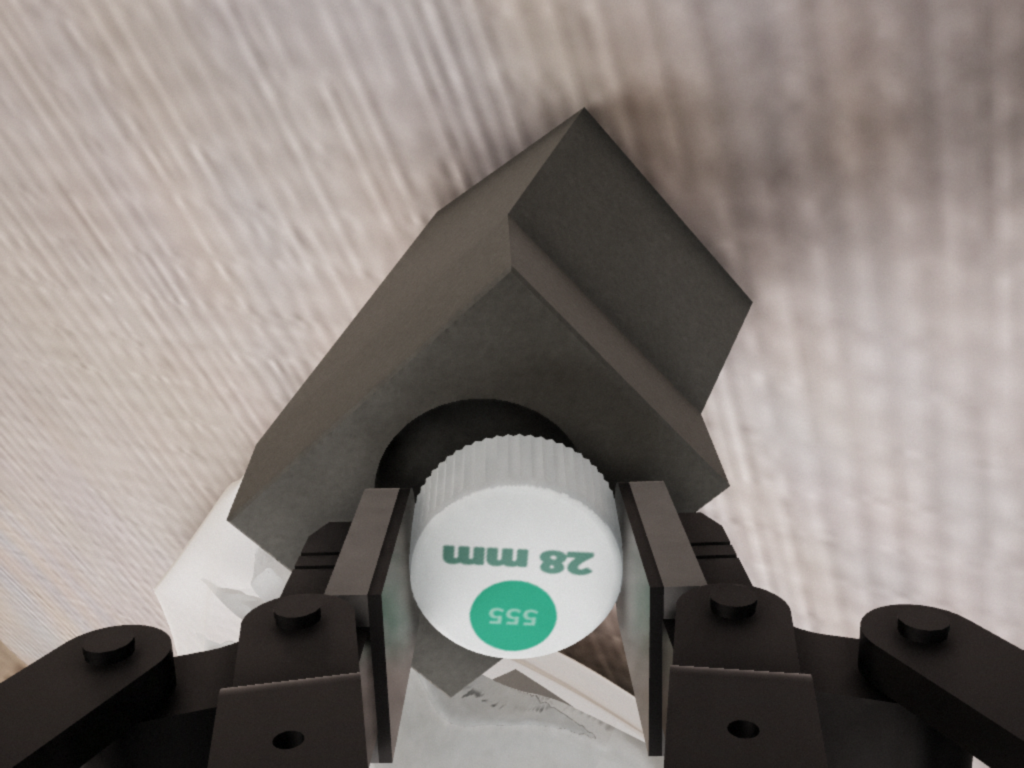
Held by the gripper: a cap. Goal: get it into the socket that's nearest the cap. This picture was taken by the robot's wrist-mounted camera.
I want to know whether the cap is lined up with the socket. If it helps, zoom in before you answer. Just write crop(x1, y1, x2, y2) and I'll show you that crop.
crop(170, 218, 720, 768)
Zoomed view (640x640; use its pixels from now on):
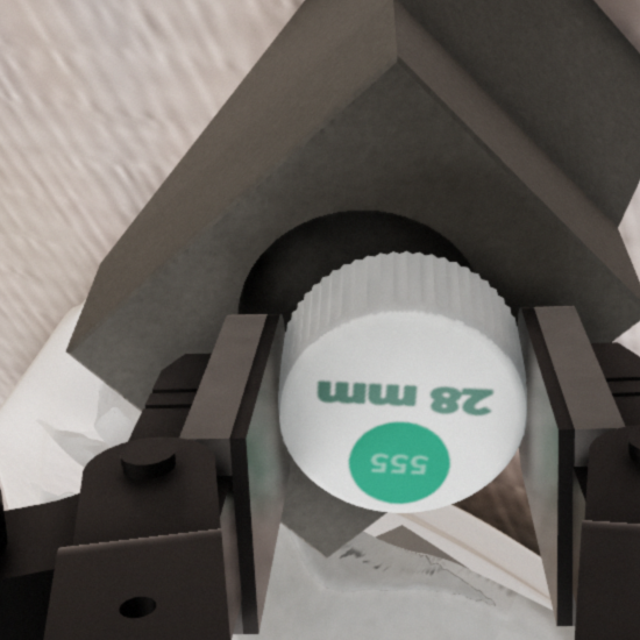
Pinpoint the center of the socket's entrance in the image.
(362, 321)
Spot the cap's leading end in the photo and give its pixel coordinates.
(402, 356)
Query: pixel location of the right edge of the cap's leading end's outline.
(522, 353)
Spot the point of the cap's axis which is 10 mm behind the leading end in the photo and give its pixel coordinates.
(403, 400)
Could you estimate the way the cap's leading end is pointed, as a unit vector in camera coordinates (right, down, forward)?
[-0.01, -0.43, 0.90]
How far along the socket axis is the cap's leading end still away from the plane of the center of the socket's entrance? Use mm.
4.2 mm
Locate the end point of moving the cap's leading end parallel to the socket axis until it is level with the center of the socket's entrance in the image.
(401, 338)
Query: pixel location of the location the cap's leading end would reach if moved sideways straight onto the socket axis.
(362, 338)
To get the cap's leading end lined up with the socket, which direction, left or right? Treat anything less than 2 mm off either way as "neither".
left
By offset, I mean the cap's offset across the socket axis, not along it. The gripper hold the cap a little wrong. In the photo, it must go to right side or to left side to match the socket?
Left side
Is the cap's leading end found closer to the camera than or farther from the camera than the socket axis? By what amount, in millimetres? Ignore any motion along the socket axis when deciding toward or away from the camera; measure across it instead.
farther, 2.8 mm
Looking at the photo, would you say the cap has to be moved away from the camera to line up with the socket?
No
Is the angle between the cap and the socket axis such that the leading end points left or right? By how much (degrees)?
right, 0.7 deg
